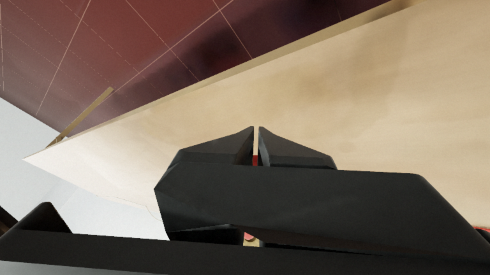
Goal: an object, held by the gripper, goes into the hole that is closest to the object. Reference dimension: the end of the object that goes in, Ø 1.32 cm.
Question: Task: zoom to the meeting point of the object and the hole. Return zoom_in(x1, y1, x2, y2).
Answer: zoom_in(210, 175, 310, 275)
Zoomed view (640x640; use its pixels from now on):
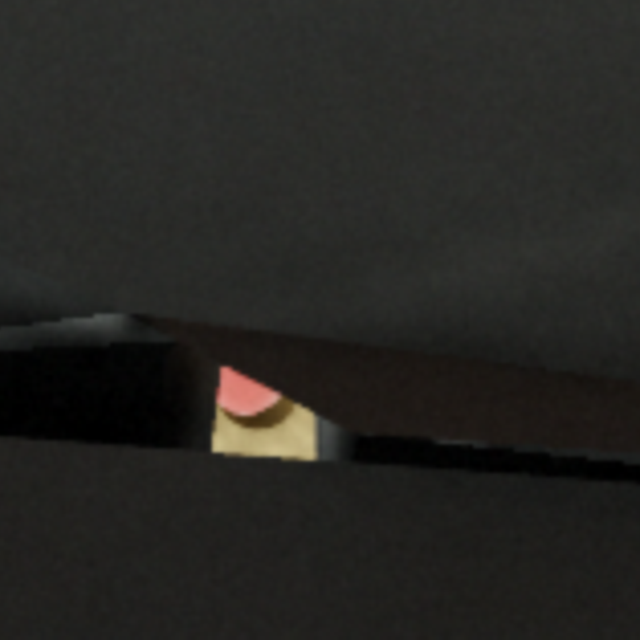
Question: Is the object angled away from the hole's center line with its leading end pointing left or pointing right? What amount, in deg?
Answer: Hard to tell from this view: probably between 28° left and 45° right. A closer look or another angle would help.
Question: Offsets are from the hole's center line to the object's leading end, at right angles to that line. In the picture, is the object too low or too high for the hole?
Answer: It's too low in the picture.
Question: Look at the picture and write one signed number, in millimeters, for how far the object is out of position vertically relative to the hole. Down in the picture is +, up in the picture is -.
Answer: +4 mm
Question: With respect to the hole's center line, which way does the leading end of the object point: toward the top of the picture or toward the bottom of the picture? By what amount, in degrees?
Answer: Unclear from this view: somewhere between 22° up and 51° down. I'd look again from closer, or from another side.
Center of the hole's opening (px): [256, 378]
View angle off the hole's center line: 9°
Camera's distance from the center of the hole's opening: 25.0 cm
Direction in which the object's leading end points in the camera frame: [-0.04, 0.78, 0.62]
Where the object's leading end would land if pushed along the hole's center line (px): [239, 407]
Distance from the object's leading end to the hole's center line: 0.5 cm
